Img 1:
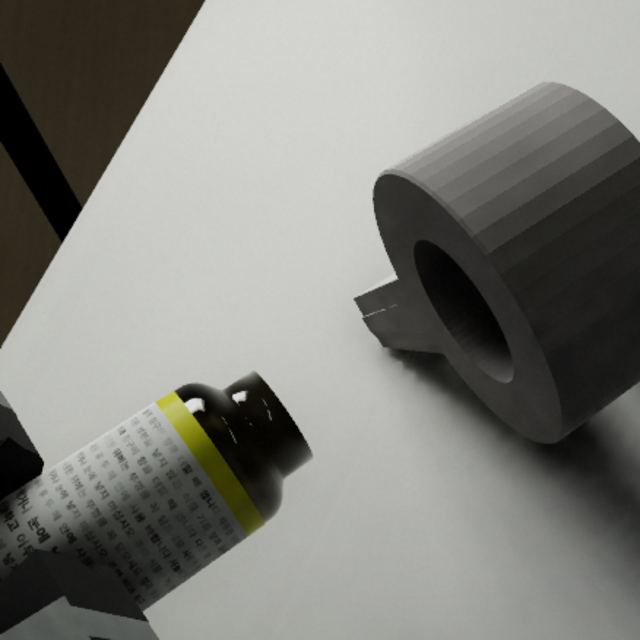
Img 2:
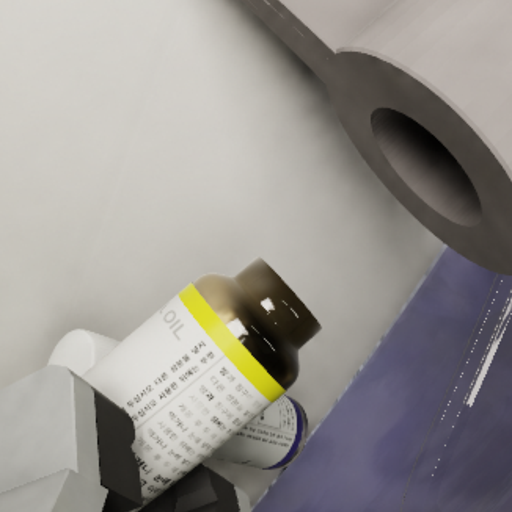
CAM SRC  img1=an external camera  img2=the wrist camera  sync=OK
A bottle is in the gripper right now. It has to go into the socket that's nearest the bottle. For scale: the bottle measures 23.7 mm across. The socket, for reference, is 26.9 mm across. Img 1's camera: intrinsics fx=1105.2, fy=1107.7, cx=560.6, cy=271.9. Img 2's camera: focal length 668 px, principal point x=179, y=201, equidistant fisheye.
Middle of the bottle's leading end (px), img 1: x=282, y=414
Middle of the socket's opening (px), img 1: x=462, y=312
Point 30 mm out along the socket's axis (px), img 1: x=302, y=417
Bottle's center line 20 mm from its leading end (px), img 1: x=163, y=495
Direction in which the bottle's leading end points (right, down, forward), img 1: [0.76, -0.53, 0.37]
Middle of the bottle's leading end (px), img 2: x=289, y=292
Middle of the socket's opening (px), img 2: x=424, y=168
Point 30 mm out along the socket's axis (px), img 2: x=298, y=284
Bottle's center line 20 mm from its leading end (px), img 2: x=196, y=372
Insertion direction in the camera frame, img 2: [0.76, -0.65, 0.05]
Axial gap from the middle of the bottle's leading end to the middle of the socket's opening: 32.2 mm
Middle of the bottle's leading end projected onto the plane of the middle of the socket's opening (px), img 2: x=427, y=165
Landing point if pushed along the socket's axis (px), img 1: x=456, y=302
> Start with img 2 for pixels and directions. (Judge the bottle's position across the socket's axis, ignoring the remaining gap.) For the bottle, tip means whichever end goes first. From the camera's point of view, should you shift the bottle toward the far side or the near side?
The far side
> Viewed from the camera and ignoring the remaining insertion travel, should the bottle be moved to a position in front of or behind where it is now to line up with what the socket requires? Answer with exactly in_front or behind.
behind
